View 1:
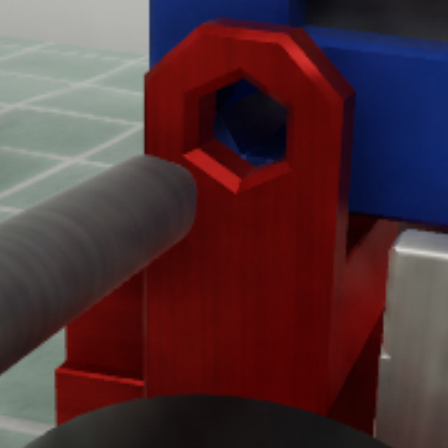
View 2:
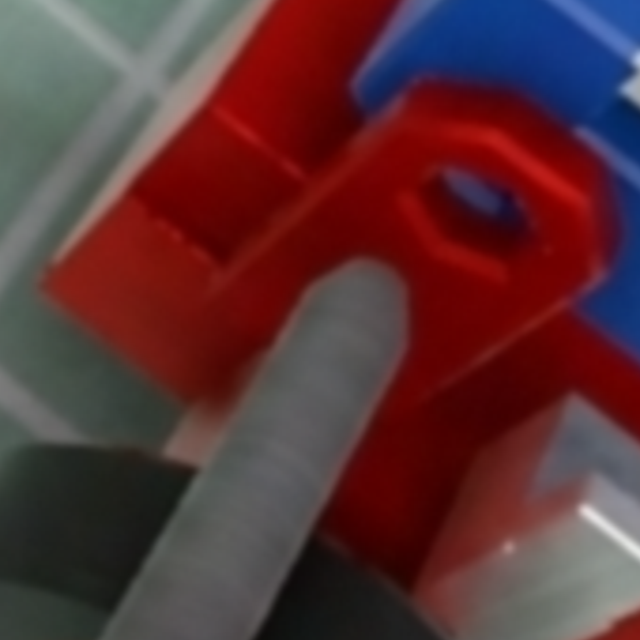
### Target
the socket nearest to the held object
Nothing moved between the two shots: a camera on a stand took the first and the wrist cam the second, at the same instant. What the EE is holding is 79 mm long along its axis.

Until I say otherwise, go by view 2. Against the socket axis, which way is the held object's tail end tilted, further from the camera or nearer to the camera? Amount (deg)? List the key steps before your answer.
If it were straight, the held object would be seen about 56° from end-on
It's seen about 55° from end-on
Its tail end leans 56 - 55 = 1° nearer to the camera, so its leading end points further from the camera
Answer: 1 degree nearer
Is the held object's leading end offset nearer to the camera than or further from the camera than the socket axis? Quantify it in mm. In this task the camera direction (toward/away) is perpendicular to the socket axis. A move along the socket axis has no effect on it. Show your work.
View 2: leading end at (378, 279), socket at (471, 224)
View 1: leading end at (172, 187), socket at (238, 131)
Let g be the gap along the axis, d the offset away from view 2's camera, and s the offset to the right in view 2
s ≈ -3.9 mm
In view 2 it looks 6.7 mm out along the axis: 0.81 g + 0.59 d + 0.01 s = 6.7
In view 1 it looks 1.0 mm across the axis (down is positive): 0.91 d + 0.42 s = 1.0
Solving: g = 6.2 mm, d = 2.9 mm
Answer: 2.9 mm further
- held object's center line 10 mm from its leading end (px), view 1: (108, 227)
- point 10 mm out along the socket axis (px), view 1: (188, 163)
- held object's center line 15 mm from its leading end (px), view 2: (288, 440)
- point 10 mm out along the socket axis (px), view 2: (417, 327)
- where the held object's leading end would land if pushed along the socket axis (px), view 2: (412, 217)
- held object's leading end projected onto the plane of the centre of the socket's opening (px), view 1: (204, 166)
